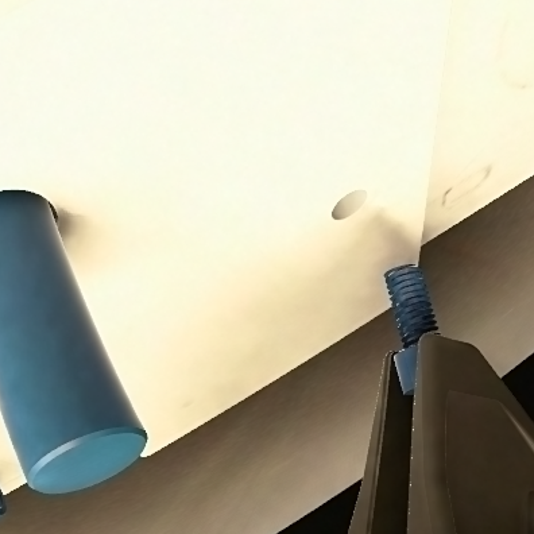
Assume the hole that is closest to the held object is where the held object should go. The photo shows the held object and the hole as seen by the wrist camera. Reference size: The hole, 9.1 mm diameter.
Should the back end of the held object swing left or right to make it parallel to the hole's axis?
right
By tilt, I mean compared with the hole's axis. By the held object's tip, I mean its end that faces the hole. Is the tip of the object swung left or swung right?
It's swung right.
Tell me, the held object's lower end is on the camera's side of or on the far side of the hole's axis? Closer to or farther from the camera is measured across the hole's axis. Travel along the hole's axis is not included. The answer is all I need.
far side
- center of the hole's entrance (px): (350, 205)
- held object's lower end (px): (402, 271)
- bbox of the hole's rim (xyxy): [332, 189, 367, 220]
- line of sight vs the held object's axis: 72 degrees
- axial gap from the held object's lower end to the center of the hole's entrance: 18.0 mm
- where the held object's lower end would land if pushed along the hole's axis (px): (355, 211)
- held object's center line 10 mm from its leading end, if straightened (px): (431, 307)
